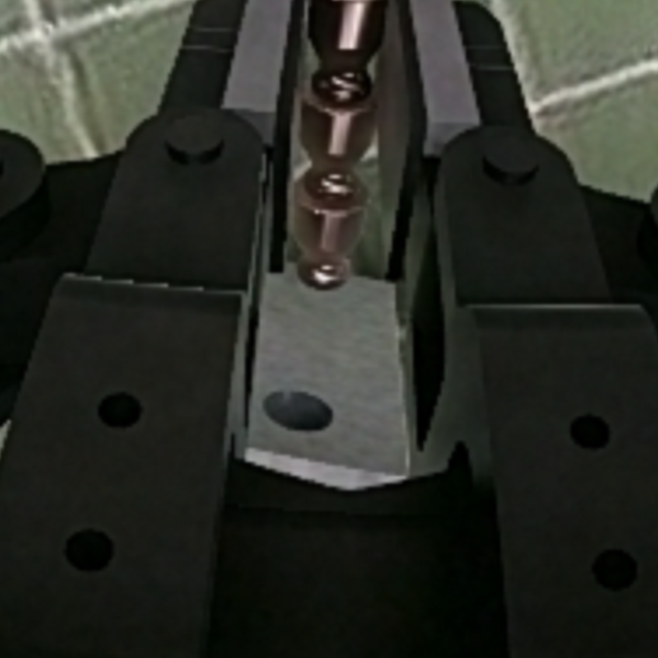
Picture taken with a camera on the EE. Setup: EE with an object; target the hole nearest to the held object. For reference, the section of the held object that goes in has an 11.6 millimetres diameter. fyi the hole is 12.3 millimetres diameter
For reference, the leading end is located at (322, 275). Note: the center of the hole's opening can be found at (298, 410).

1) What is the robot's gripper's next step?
Swing the object's rear end 6.8 deg right and 13.2 deg to the far side, pivoting on its leading end. Move the object 2 mm right and 4 mm to the far side. Then push it straight in.
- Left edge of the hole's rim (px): (263, 401)
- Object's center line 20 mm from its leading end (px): (332, 166)
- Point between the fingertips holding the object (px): (344, 45)
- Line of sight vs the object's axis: 51.9 deg
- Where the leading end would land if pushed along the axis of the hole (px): (284, 420)
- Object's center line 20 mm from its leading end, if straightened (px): (352, 156)
